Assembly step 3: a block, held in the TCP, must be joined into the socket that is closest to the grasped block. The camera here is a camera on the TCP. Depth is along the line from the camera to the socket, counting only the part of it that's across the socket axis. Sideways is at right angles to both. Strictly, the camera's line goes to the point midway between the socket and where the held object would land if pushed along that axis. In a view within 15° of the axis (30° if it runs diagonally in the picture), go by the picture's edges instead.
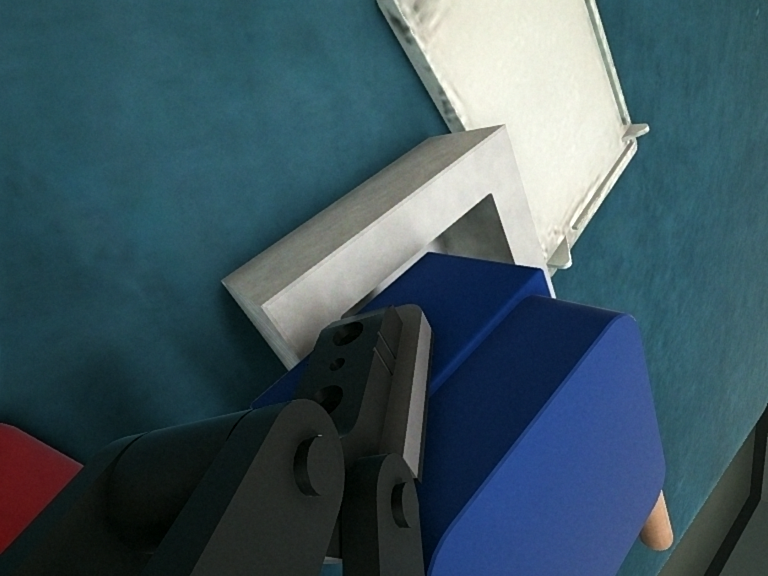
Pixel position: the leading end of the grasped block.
(398, 398)

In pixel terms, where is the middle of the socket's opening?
(459, 330)

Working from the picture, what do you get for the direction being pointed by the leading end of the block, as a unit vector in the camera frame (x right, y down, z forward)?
[-0.57, -0.16, 0.81]

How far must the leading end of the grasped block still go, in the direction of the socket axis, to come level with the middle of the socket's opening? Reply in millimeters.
1.6 mm

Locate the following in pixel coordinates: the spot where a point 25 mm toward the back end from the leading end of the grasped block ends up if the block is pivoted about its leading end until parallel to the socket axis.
(457, 438)

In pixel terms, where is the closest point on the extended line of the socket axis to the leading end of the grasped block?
(463, 331)

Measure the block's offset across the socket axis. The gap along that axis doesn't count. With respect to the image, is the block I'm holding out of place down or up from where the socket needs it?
down

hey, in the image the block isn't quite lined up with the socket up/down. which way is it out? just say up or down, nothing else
down

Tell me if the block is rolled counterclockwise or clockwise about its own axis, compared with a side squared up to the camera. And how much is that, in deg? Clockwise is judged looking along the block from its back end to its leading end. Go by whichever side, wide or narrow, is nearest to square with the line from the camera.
19.2° clockwise

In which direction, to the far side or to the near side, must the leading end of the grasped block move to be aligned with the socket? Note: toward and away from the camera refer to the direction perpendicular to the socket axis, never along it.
Far side

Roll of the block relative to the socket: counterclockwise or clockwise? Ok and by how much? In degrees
0.5° counterclockwise
